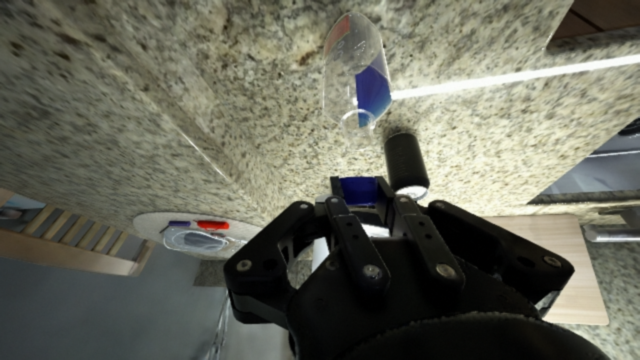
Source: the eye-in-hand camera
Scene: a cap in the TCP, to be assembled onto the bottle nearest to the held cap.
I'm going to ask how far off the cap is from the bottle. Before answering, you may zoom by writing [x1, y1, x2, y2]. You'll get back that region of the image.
[320, 100, 430, 210]
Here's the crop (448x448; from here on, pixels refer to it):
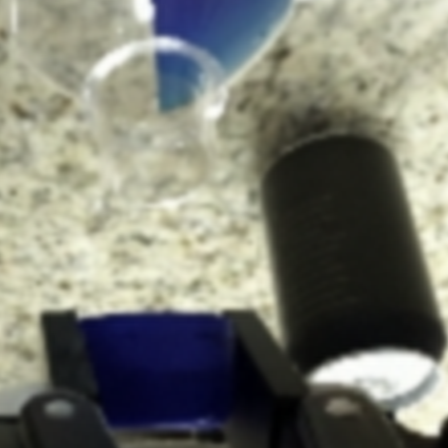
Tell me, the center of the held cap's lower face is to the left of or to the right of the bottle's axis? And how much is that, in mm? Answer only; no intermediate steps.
3.4 mm left
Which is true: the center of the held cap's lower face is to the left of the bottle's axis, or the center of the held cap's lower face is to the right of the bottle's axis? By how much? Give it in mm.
3.4 mm left
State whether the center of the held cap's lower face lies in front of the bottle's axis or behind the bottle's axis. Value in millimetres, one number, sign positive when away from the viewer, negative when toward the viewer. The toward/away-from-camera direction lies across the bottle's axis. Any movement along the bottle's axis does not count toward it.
1.6
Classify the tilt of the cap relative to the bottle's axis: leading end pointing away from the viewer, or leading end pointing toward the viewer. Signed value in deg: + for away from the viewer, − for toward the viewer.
-26
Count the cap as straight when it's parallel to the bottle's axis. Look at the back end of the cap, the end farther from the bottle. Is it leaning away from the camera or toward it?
Away
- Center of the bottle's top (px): (157, 168)
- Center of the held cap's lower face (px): (150, 322)
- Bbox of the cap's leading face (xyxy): [71, 310, 232, 331]
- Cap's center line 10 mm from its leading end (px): (151, 374)
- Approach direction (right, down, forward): [0.05, -0.84, 0.55]
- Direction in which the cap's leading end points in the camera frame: [0.00, -0.99, 0.12]
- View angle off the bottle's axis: 47°
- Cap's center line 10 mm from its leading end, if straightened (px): (153, 367)
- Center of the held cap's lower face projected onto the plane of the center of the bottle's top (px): (142, 174)
